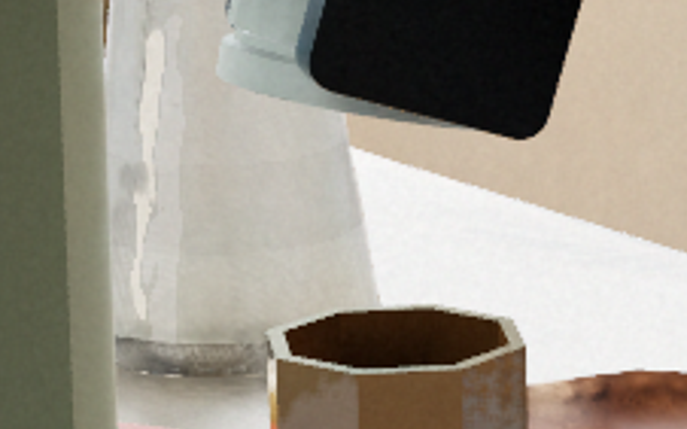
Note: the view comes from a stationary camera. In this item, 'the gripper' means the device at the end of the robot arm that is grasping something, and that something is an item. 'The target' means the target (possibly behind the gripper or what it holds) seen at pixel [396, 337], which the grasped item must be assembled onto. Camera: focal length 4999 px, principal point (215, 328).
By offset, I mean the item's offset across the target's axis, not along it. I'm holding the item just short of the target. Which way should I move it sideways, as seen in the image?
Right.

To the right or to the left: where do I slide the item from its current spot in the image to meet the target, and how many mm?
To the right, 1.0 mm

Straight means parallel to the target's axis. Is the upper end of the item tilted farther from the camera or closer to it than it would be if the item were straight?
farther

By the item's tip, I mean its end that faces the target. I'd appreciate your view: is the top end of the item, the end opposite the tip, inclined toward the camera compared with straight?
No

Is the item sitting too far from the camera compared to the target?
No

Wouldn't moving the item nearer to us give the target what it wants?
No

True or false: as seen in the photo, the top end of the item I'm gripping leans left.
False

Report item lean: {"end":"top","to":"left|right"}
{"end":"top","to":"right"}
